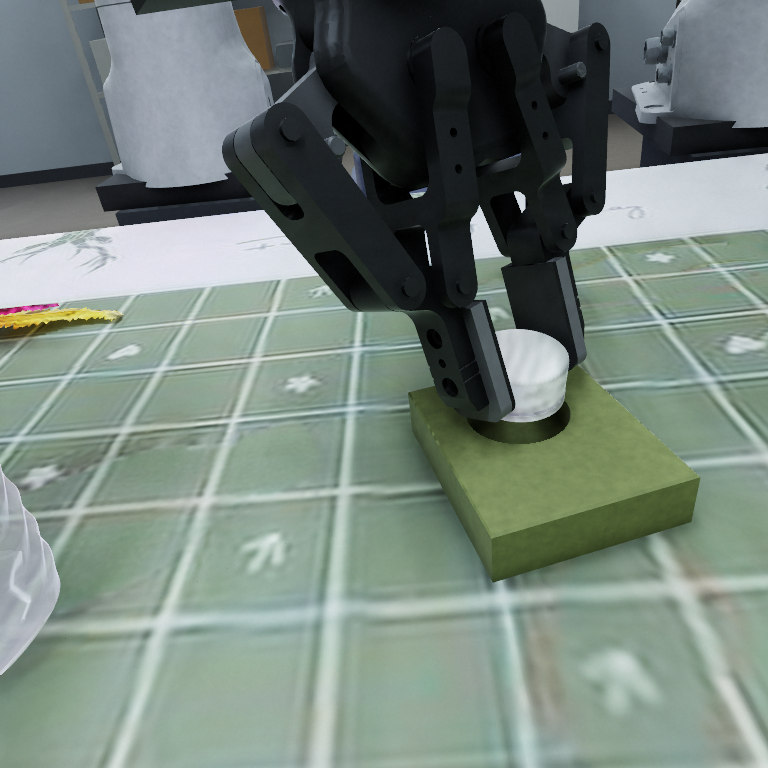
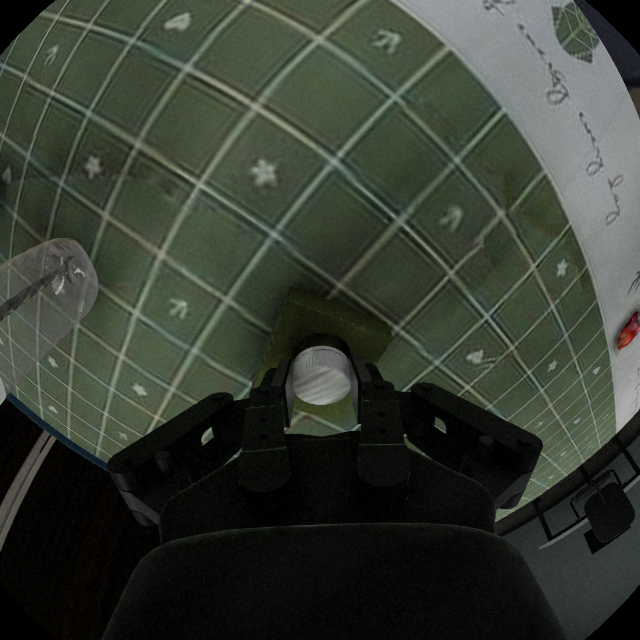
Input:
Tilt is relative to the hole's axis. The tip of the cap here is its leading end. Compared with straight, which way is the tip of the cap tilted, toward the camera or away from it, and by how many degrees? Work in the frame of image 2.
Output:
Toward the camera, 5°
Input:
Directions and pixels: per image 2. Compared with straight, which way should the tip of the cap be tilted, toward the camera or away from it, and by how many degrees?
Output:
Away from the camera, 5°
